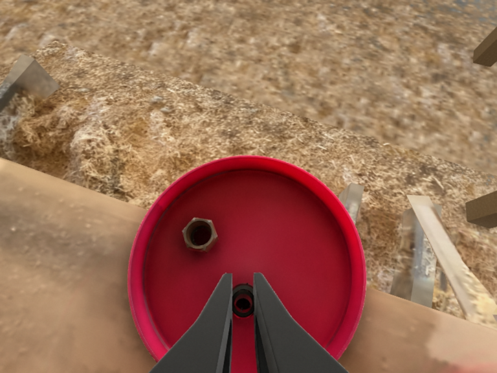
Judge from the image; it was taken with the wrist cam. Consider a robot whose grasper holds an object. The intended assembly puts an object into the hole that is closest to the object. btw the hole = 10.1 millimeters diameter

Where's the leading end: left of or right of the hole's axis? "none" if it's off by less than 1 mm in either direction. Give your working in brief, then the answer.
Leading end at (243, 306), hole at (243, 300)
Gap along the axis ≈ 13.5 mm
Pushed straight in, it lands at (243, 304)
Its miss has a component of 0.3 px left
Scale that way ≈ 2.13 px/mm
Offset = 0.3 / 2.13 = 0.1 mm
Answer: none
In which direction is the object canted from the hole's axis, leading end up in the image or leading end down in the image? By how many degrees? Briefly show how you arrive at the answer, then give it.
Leading end at (243, 306)
10 mm back along its center line: (243, 304)
If it were straight, that would be at (242, 308)
The difference has a component of 3.8 px up in the image
At about 2.81 px/mm, that's 3.8 / 2.81 = 1.4 mm
Its rear end leans asin(1.4 / 10) = 8° that way, so its leading end points down in the image
Answer: Down, 8°
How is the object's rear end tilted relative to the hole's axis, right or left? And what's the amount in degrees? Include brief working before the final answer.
Leading end at (243, 306)
10 mm back along its center line: (243, 304)
If it were straight, that would be at (242, 308)
The difference has a component of 0.4 px right
At about 2.58 px/mm, that's 0.4 / 2.58 = 0.2 mm
Its rear end leans asin(0.2 / 10) = 1° that way, so its leading end points left
Answer: Right, 1°
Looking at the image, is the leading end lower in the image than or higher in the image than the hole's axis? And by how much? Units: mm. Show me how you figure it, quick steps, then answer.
Leading end at (243, 306), hole at (243, 300)
Gap along the axis ≈ 13.5 mm
Pushed straight in, it lands at (243, 304)
Its miss has a component of 3.9 px down in the image
Scale that way ≈ 2.32 px/mm
Offset = 3.9 / 2.32 = 1.7 mm
Answer: Lower, 1.7 mm
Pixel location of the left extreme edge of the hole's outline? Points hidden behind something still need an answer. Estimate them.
(232, 300)
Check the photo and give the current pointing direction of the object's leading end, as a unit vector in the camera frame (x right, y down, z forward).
[-0.02, 0.47, 0.88]
